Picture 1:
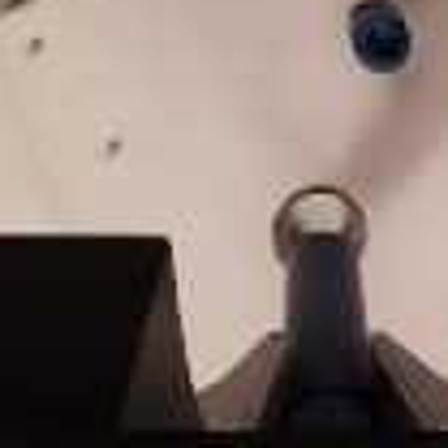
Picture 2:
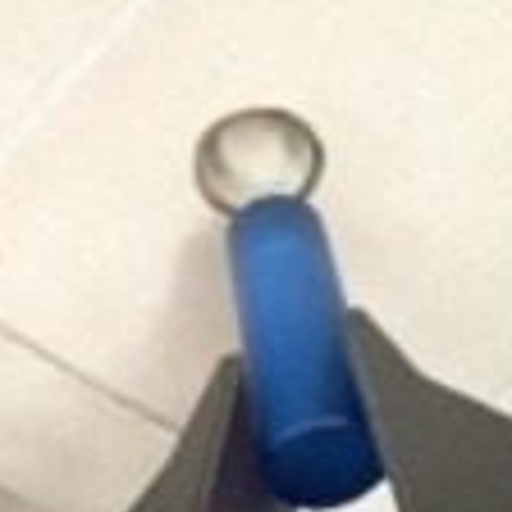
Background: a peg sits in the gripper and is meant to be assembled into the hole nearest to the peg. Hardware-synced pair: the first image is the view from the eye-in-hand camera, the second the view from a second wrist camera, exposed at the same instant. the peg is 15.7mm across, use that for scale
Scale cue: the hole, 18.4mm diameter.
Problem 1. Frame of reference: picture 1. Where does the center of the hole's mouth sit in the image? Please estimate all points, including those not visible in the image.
[320, 235]

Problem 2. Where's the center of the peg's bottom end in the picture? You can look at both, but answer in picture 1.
[322, 269]

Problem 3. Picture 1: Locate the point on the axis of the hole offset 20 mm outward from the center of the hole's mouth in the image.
[323, 281]

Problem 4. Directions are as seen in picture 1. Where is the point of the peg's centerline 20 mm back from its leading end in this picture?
[325, 326]

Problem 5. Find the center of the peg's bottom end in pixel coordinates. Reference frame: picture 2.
[274, 236]

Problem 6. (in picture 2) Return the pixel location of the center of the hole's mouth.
[257, 165]

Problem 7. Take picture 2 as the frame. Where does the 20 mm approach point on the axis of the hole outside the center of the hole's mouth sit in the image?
[271, 231]

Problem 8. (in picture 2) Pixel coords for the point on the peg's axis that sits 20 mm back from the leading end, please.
[292, 316]

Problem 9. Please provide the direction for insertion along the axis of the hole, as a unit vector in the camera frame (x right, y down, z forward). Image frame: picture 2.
[-0.12, -0.65, 0.75]

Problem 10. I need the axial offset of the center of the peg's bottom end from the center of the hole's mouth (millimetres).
18.8

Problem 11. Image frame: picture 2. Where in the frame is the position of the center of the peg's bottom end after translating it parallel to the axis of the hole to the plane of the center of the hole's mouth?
[261, 173]

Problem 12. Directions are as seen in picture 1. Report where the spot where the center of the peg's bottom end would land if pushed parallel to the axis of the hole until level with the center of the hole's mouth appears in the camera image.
[320, 226]
